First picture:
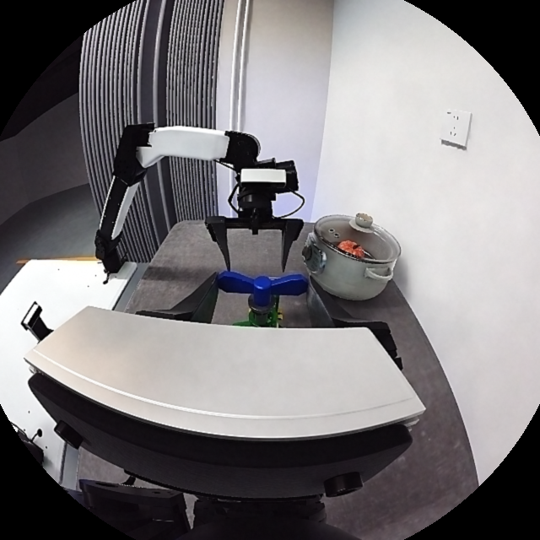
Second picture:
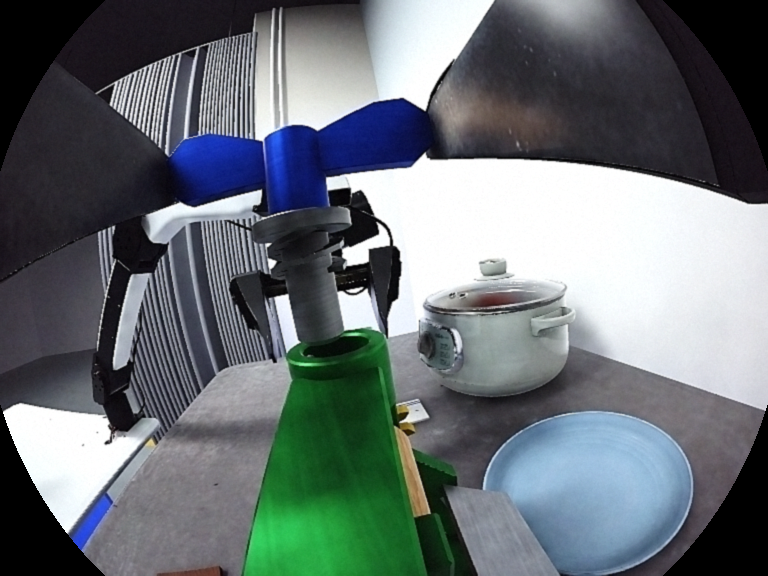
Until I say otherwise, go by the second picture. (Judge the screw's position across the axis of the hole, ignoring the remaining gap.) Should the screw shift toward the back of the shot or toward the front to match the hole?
Toward the back
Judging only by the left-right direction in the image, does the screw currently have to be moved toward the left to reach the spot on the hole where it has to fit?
No
